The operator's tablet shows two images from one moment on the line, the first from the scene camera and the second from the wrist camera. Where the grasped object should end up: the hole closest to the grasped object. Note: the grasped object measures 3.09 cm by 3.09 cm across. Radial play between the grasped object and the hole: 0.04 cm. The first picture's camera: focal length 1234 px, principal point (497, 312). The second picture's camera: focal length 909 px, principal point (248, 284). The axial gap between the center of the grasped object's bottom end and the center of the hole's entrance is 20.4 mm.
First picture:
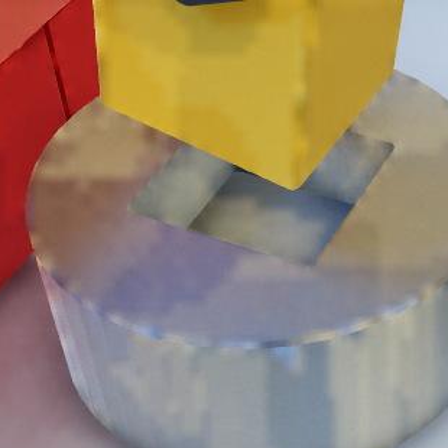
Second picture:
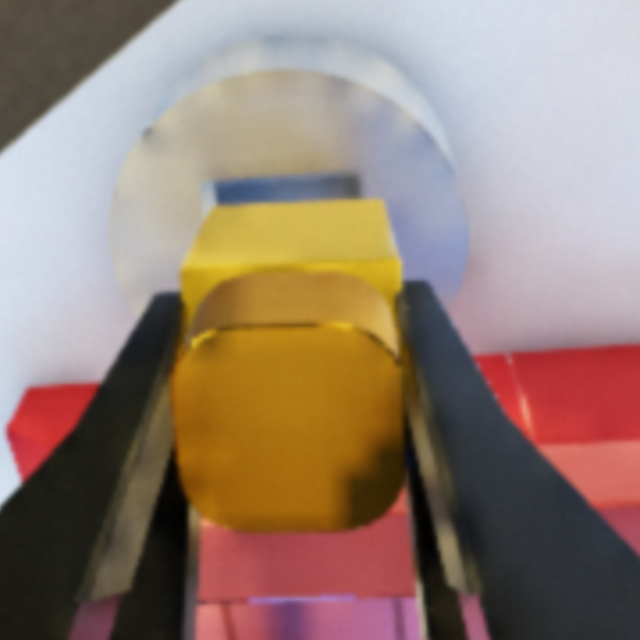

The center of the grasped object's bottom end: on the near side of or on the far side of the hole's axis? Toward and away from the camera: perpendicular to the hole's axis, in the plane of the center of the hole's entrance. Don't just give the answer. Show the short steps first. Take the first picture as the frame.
The first picture: leading end at (253, 86), hole at (265, 176)
The second picture: leading end at (300, 284), hole at (285, 248)
Let g be the gap along the axis, d the offset away from the first picture's camera, and s the offset to the right in the first picture
s ≈ -0.3 mm
In the first picture it looks 12.9 mm out along the axis: 0.77 g + 0.64 d = 12.9
In the second picture it looks 3.4 mm across the axis (right is positive): -0.72 d - 0.69 s = 3.4
Solving: g = 20.4 mm, d = -4.4 mm
Final answer: Near side

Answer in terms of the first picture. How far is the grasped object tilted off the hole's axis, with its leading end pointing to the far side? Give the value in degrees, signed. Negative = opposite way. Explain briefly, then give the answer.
If it were straight, the grasped object would be seen about 55° from end-on
It's seen about 49° from end-on
Its tail end leans 55 - 49 = 6° to the near side, so its leading end points to the far side
Final answer: 6

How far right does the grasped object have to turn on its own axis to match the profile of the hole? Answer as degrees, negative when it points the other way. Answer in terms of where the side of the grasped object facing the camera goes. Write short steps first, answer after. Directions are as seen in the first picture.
Across its leading end, its midline runs from (160, 44) to (348, 128)
Matched to the hole, that would run from (157, 47) to (350, 126)
So it's rolled about 2° left
Final answer: 2

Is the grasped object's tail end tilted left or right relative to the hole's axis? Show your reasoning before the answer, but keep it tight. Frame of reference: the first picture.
Leading end at (253, 86)
10 mm back along its center line: (255, 31)
If it were straight, that would be at (246, 26)
The difference has a component of 8.5 px right
At about 7.35 px/mm, that's 8.5 / 7.35 = 1.2 mm
Its tail end leans asin(1.2 / 10) = 7° that way, so its leading end points left
Final answer: Right
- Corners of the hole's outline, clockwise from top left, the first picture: (225, 96), (397, 144), (311, 267), (123, 210)
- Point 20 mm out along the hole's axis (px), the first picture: (253, 70)
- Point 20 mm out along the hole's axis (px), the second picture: (279, 295)
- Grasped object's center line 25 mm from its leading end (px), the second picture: (296, 334)
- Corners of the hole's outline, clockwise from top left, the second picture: (198, 181), (359, 169), (368, 312), (219, 321)
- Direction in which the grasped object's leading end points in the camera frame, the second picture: [0.08, -0.31, 0.95]
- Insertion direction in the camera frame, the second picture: [0.09, -0.46, 0.88]
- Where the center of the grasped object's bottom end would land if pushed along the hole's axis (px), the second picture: (304, 238)
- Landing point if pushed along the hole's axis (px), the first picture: (265, 194)
